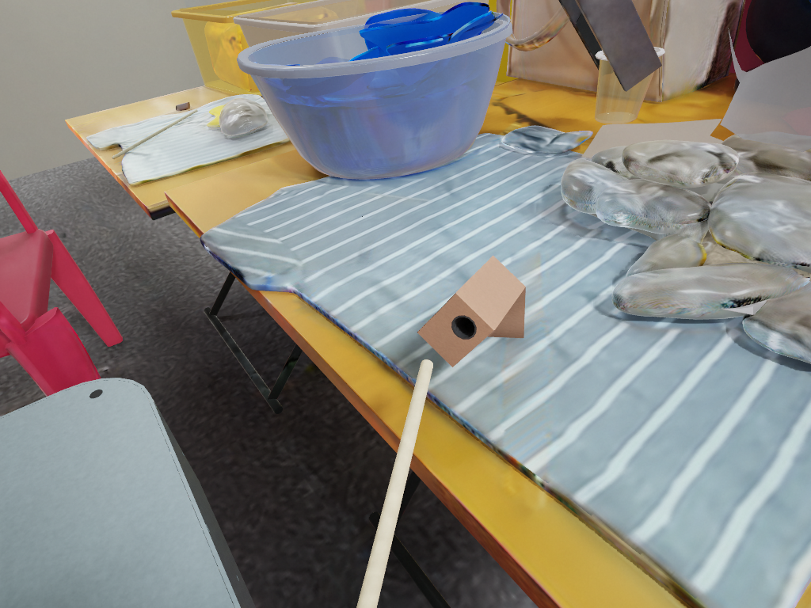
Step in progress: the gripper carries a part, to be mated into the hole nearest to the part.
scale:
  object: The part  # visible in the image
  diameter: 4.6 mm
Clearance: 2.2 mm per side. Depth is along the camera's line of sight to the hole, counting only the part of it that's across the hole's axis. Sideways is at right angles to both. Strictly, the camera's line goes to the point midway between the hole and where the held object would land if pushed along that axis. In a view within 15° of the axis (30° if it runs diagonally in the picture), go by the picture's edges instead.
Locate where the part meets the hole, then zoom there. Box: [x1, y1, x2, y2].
[370, 300, 490, 420]
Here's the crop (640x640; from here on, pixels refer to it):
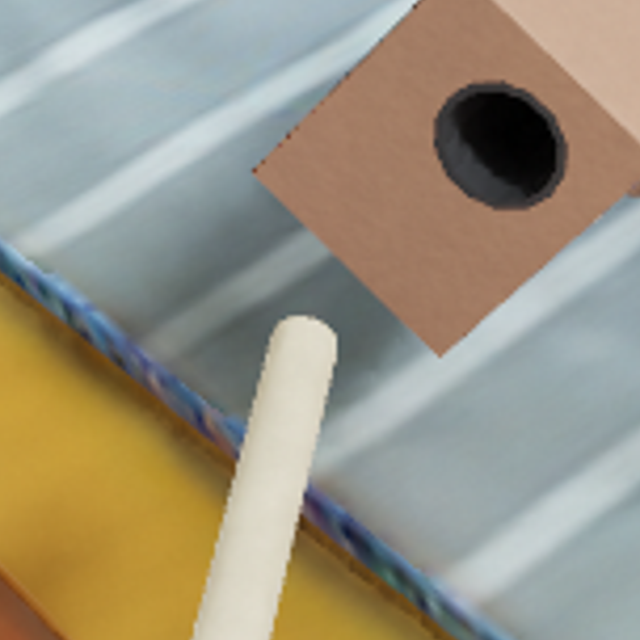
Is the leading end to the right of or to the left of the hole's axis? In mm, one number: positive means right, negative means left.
-1.9
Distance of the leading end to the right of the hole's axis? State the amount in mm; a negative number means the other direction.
-1.9
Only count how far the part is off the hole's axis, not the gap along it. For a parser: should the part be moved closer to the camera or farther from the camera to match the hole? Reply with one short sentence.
It should be moved closer to the camera.
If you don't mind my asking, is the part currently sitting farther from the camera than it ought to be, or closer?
farther
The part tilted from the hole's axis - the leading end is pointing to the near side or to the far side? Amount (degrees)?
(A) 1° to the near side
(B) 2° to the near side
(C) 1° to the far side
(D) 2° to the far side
B
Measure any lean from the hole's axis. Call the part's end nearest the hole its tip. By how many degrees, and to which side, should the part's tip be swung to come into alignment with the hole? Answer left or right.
18 degrees, right
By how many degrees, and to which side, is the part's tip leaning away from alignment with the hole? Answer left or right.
18 degrees, left
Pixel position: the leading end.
(307, 331)
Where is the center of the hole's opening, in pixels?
(499, 146)
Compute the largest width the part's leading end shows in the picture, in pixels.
66
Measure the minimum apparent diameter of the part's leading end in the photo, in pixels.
47
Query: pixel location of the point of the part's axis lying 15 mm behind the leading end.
(268, 486)
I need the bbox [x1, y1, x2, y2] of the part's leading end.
[275, 306, 339, 356]
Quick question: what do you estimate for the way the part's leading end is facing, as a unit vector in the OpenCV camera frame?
[0.20, -0.58, 0.79]
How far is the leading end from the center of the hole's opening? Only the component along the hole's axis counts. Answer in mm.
18.8 mm
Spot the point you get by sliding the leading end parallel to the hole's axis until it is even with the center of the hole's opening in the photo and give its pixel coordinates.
(409, 213)
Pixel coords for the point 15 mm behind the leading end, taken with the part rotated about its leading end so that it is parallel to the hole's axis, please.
(213, 440)
